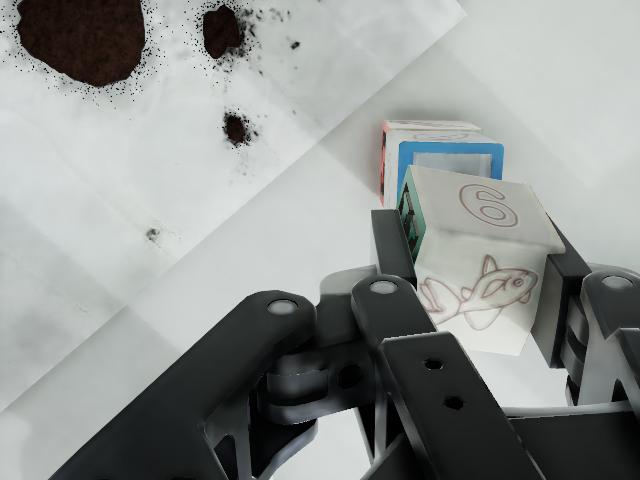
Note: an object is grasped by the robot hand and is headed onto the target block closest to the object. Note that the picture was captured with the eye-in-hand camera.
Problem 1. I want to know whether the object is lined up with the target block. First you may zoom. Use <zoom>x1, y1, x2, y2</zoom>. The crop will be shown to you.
<zoom>270, 50, 550, 330</zoom>
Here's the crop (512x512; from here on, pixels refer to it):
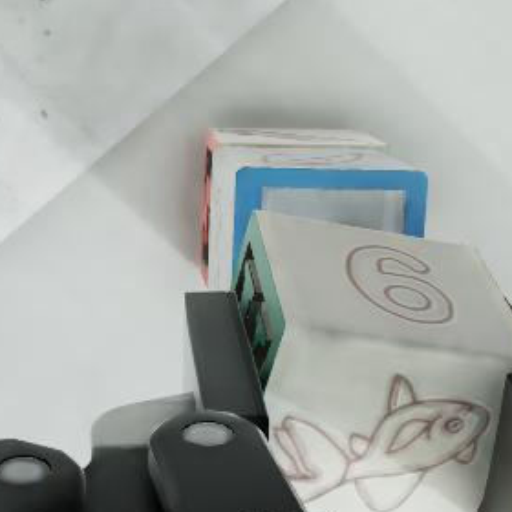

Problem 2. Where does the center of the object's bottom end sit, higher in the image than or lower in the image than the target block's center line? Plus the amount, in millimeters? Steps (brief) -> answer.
Leading end at x=331, y=321, target block at x=327, y=262
Gap along the axis ≈ 26.5 mm
Pushed straight on, it lands at x=298, y=279
Its miss has a component of 17.1 px toward the bottom of the picture
Scale that way ≈ 6.29 px/mm
Offset = 17.1 / 6.29 = 2.7 mm
Answer: 2.7 mm lower

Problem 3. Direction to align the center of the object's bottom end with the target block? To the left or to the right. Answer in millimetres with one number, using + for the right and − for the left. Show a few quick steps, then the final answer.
Leading end at x=331, y=321, target block at x=327, y=262
Gap along the axis ≈ 26.5 mm
Pushed straight on, it lands at x=298, y=279
Its miss has a component of 27.6 px to the left
Scale that way ≈ 6.4 px/mm
Offset = 27.6 / 6.4 = 4.3 mm
Answer: +4.3

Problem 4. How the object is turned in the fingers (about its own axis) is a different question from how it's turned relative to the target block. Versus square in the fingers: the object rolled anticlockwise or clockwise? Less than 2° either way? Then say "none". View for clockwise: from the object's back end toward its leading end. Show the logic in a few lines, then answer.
Across its leading end, its midline runs from x=225, y=304 to x=436, y=337
Square in the fingers, that would run from x=222, y=323 to x=441, y=318
So it's rolled about 12° clockwise
Answer: clockwise

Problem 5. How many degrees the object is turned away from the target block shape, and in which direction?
9° clockwise

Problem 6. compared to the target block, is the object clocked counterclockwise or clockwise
clockwise

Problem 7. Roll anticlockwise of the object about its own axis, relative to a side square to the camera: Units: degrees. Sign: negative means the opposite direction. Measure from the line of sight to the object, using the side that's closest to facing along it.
-32

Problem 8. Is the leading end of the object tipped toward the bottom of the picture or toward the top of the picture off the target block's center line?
up

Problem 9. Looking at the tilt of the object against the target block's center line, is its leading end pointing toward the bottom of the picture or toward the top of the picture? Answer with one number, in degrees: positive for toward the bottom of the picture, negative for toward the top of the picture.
-17

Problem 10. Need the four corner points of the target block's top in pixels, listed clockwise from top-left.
x=235, y=166, x=431, y=170, x=415, y=355, x=226, y=352

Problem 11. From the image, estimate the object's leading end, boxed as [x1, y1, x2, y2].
[199, 206, 473, 424]

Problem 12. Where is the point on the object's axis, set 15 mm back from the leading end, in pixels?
x=352, y=382

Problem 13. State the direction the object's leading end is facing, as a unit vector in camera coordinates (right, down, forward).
[-0.02, -0.53, 0.85]

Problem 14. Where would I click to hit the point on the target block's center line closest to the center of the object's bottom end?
x=364, y=301

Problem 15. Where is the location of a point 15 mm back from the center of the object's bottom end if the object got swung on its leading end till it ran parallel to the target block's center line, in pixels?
x=355, y=350
